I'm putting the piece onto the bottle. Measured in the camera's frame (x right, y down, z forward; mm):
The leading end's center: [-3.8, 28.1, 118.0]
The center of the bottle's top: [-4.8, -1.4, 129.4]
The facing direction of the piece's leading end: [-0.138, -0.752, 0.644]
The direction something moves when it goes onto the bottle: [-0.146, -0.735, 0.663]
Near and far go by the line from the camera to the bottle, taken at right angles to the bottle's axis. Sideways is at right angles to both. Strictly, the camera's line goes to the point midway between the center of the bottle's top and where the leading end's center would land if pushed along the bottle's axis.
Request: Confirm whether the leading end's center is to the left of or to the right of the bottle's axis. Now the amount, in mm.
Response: Left, 4 mm
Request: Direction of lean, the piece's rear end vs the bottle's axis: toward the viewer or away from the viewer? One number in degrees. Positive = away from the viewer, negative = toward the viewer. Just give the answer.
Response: 1
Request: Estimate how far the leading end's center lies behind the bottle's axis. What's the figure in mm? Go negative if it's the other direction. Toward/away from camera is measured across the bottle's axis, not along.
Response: 11
